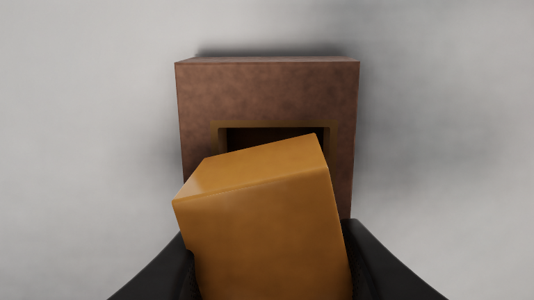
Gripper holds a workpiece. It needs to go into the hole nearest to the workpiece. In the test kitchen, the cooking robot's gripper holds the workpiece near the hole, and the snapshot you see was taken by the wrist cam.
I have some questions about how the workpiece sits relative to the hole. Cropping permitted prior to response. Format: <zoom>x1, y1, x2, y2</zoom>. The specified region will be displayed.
<zoom>130, 50, 380, 300</zoom>
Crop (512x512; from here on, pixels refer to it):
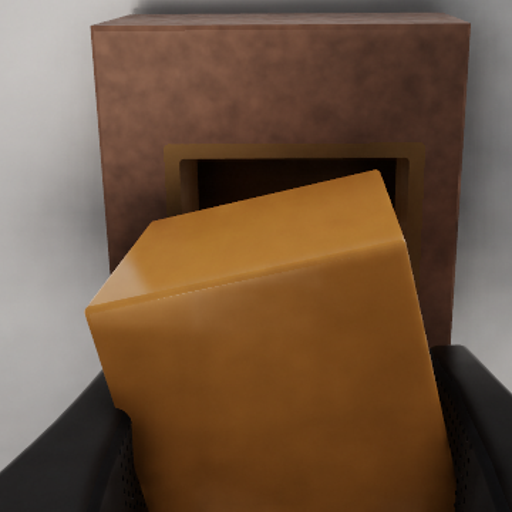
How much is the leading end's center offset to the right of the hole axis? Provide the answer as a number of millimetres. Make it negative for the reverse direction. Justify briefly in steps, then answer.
Leading end at [289, 302], hole at [293, 265]
Gap along the axis ≈ 9.4 mm
Pushed straight in, it lands at [291, 281]
Its miss has a component of 1.6 px to the left
Scale that way ≈ 5.38 px/mm
Offset = 1.6 / 5.38 = 0.3 mm
=> -0.3
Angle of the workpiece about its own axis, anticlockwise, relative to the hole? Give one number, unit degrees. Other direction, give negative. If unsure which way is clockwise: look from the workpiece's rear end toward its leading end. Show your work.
Across its leading end, its midline runs from [179, 325] to [402, 279]
Matched to the hole, that would run from [175, 301] to [404, 304]
So it's rolled about 13° anticlockwise
=> 13
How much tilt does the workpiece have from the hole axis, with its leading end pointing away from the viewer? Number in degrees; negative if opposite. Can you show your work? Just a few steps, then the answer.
Leading end at [289, 302]
30 mm back along its center line: [282, 384]
If it were straight, that would be at [283, 394]
The difference has a component of 8.9 px toward the viewer
At about 6.4 px/mm, that's 8.9 / 6.4 = 1.4 mm
Its rear end leans asin(1.4 / 30) = 3° that way, so its leading end points away from the viewer
=> 3
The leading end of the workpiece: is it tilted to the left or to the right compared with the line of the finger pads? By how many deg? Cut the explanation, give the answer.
Right, 2 deg
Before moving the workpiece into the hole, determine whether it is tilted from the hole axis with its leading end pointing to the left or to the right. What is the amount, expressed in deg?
0 deg
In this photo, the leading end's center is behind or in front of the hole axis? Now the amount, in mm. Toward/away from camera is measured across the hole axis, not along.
Behind, 3.3 mm
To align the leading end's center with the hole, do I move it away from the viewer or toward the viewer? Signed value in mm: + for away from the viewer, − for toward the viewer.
-3.3
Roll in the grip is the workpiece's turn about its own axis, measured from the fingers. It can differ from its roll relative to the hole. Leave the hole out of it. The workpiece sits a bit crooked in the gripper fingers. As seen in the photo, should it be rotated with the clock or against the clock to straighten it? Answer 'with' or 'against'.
with
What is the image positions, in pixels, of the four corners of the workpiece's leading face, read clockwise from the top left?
[148, 219], [379, 168], [424, 383], [208, 424]
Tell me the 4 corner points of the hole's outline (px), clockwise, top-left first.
[178, 157], [409, 157], [401, 365], [188, 363]
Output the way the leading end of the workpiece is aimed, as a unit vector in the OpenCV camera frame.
[0.05, -0.25, 0.97]
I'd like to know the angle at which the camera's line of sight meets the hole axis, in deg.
22 deg
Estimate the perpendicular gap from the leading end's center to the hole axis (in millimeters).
3.3 mm
